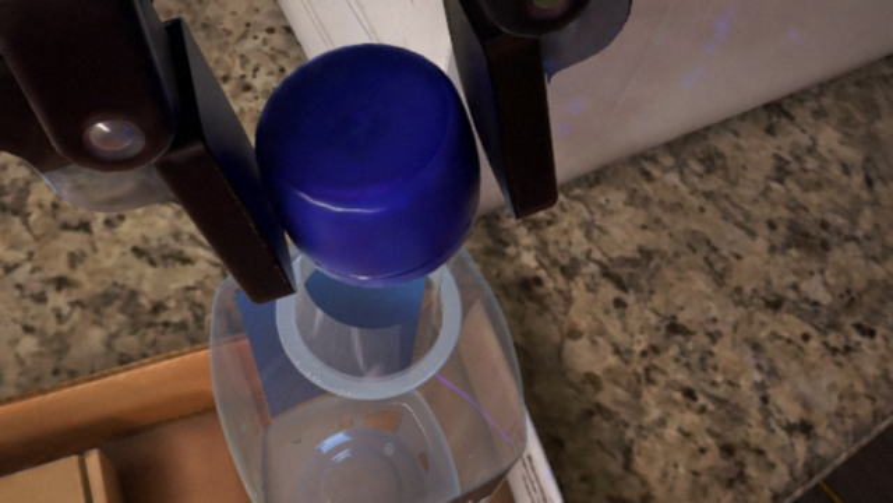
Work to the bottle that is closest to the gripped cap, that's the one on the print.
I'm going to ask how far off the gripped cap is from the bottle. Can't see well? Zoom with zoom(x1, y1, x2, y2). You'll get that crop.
zoom(240, 70, 620, 450)
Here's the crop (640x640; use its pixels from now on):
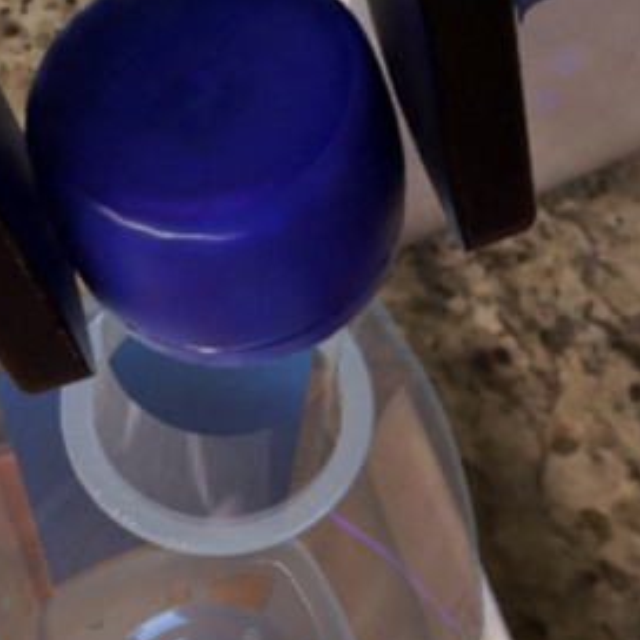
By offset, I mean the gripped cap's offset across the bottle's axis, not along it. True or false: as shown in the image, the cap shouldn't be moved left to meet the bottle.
False
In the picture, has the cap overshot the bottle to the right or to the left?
It has overshot to the right.
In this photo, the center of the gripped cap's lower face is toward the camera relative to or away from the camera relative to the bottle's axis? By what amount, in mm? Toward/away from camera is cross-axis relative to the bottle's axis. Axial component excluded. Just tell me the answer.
Away, 7 mm
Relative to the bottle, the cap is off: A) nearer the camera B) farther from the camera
B
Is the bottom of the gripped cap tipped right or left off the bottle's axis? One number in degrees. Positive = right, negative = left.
+12
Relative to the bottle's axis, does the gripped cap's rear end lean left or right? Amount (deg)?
Left, 12°
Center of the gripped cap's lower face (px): (245, 225)
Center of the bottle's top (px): (223, 325)
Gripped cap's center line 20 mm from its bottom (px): (200, 100)
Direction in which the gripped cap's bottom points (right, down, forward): [0.12, 0.46, 0.88]
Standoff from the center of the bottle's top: 7 mm
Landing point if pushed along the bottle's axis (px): (242, 260)
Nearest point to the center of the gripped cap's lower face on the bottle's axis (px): (224, 291)
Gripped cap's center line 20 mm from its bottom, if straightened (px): (253, 100)
